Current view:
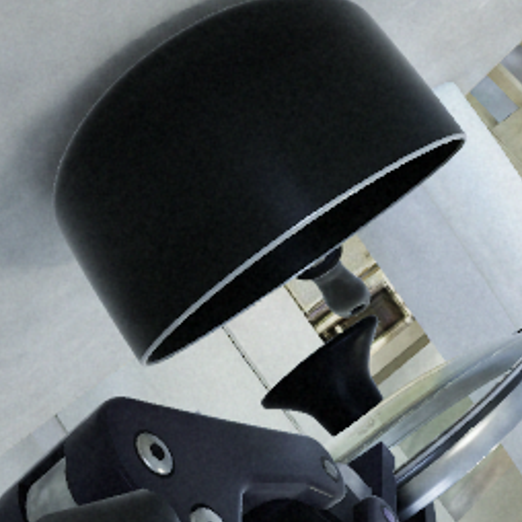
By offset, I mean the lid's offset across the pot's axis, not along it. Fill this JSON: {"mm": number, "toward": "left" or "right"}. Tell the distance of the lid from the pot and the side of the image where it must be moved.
{"mm": 23.0, "toward": "right"}
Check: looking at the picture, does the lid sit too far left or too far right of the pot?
Too far left
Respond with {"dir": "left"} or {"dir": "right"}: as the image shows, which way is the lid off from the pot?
{"dir": "left"}
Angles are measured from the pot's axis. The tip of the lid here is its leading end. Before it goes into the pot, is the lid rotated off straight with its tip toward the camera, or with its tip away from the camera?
It's rotated with its tip away from the camera.
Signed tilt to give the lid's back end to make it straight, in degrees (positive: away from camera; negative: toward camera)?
+10°
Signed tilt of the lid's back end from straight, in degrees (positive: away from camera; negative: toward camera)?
-10°
